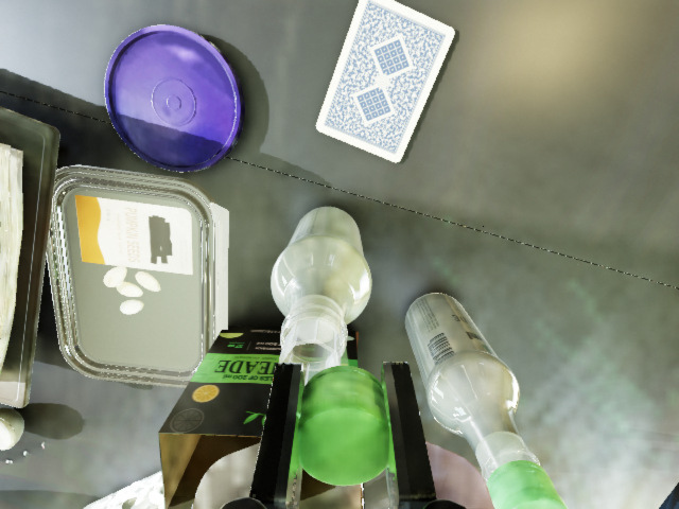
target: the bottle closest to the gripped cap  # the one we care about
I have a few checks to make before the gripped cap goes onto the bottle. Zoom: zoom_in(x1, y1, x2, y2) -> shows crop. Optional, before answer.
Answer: zoom_in(200, 279, 430, 509)
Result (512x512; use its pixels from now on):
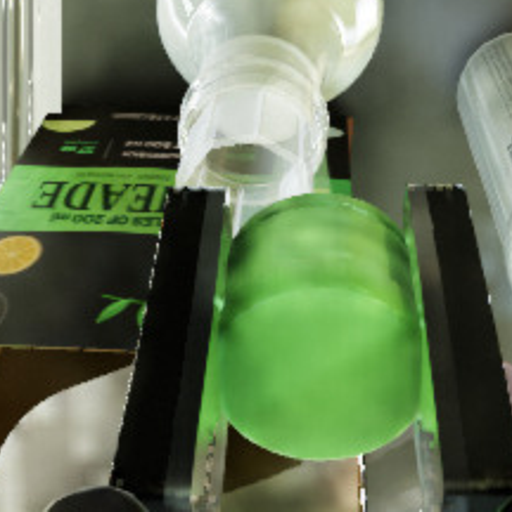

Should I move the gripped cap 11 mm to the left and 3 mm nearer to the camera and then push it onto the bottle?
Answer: Yes. It's already straight, so go ahead.
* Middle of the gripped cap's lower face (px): (320, 272)
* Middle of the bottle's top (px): (244, 193)
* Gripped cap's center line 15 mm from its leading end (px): (321, 363)
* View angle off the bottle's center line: 35°
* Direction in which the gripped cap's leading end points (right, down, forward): [0.01, -0.31, 0.95]
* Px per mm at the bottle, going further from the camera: 5.8
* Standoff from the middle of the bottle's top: 13 mm
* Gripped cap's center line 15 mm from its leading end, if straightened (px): (320, 363)
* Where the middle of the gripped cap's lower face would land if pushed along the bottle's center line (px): (319, 212)
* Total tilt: 0°
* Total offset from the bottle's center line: 11 mm
